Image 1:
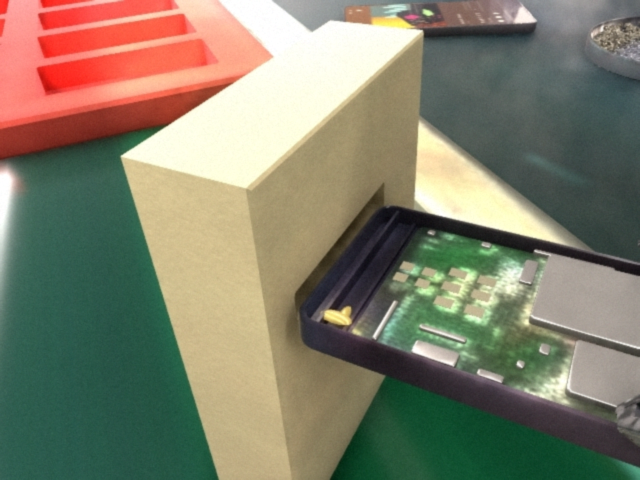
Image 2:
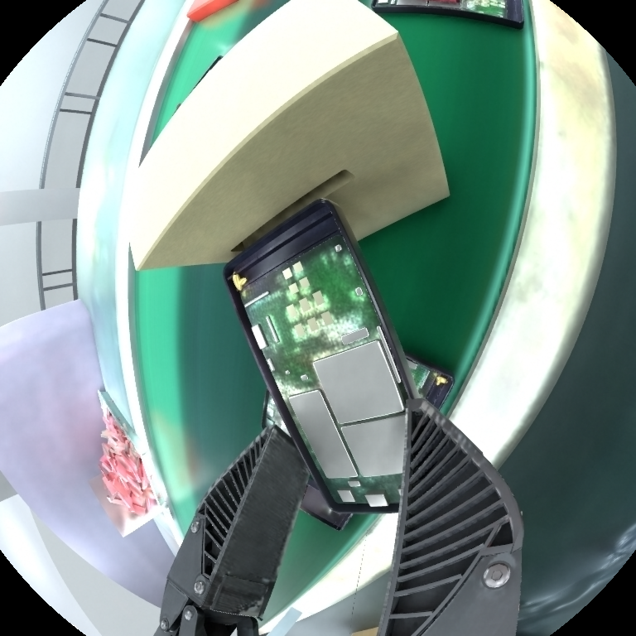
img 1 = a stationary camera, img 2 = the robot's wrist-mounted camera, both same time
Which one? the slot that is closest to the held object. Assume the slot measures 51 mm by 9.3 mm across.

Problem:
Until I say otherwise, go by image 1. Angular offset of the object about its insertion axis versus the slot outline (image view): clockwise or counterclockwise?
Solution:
clockwise

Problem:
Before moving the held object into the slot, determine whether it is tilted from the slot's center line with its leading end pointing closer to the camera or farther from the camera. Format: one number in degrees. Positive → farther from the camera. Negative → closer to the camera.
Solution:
-1

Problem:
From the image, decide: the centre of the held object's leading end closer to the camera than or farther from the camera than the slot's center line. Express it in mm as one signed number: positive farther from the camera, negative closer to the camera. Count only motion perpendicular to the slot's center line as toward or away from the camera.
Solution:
-6

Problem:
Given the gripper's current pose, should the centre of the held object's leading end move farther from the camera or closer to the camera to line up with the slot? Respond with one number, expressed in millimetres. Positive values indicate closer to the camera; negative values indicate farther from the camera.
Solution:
-6

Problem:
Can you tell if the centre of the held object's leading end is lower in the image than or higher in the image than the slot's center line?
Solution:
Lower
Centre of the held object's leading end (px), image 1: (342, 265)
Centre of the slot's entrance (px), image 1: (345, 245)
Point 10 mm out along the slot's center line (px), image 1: (381, 255)
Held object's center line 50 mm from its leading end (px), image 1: (558, 326)
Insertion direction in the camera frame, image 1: [-0.88, -0.25, 0.40]
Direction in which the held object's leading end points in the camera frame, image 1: [-0.89, -0.24, 0.39]
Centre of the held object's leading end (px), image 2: (271, 234)
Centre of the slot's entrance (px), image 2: (286, 215)
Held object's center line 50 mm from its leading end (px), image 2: (330, 372)
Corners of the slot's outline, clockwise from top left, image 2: (229, 251), (344, 168), (357, 177), (246, 251)
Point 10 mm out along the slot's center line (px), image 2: (297, 241)
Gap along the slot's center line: 3 mm
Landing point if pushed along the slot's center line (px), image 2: (268, 227)
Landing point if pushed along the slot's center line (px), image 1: (331, 261)

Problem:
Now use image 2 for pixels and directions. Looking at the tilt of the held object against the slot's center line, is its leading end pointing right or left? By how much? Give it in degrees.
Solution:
Left, 1°

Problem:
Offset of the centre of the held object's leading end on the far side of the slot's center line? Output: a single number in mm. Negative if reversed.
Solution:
4

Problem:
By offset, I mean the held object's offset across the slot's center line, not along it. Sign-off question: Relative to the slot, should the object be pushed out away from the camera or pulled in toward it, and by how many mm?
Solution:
In toward the camera, 4 mm
